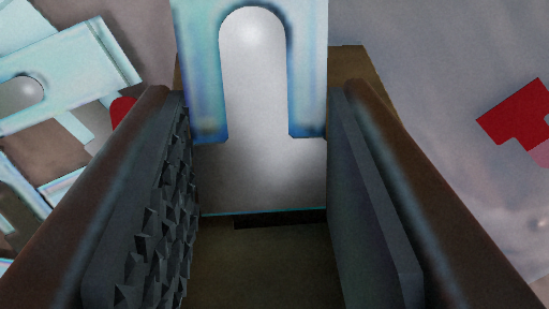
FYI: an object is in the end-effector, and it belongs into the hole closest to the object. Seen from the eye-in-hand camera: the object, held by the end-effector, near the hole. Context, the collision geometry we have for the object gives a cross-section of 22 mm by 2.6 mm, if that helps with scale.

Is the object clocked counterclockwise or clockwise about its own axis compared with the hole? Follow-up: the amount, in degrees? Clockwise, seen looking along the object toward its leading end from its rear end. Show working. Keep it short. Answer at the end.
Across its leading end, its midline runs from [202, 214] to [324, 206]
Matched to the hole, that would run from [202, 216] to [324, 205]
So it's rolled about 2° clockwise
=> clockwise, 2°
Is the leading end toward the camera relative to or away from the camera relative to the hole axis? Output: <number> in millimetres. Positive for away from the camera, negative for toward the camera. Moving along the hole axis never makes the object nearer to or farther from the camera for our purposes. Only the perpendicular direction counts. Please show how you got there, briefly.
Leading end at [263, 210], hole at [296, 217]
Gap along the axis ≈ 2.6 mm
Pushed straight in, it lands at [264, 221]
Its miss has a component of 3.2 px toward the camera
Scale that way ≈ 3.79 px/mm
Offset = 3.2 / 3.79 = 0.8 mm
=> -0.8
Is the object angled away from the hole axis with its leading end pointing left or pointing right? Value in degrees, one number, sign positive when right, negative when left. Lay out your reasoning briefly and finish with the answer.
Leading end at [263, 210]
30 mm back along its center line: [253, 56]
If it were straight, that would be at [256, 59]
The difference has a component of 3.0 px left
At about 6.8 px/mm, that's 3.0 / 6.8 = 0.4 mm
Its rear end leans asin(0.4 / 30) = 1° that way, so its leading end points right
=> 1
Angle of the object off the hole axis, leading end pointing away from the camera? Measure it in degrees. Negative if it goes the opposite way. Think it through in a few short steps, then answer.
Leading end at [263, 210]
30 mm back along its center line: [253, 56]
If it were straight, that would be at [256, 59]
The difference has a component of 2.4 px away from the camera
At about 3.1 px/mm, that's 2.4 / 3.1 = 0.8 mm
Its rear end leans asin(0.8 / 30) = 2° that way, so its leading end points toward the camera
=> -2
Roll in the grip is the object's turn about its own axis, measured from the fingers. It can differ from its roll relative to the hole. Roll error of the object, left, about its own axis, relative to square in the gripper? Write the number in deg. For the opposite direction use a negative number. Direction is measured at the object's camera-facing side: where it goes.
-1
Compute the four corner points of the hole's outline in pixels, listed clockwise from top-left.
[232, 215], [356, 205], [360, 219], [233, 229]
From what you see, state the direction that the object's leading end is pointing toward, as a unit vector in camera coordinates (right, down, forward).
[0.04, 0.82, 0.58]
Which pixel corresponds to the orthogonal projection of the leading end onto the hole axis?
[296, 206]
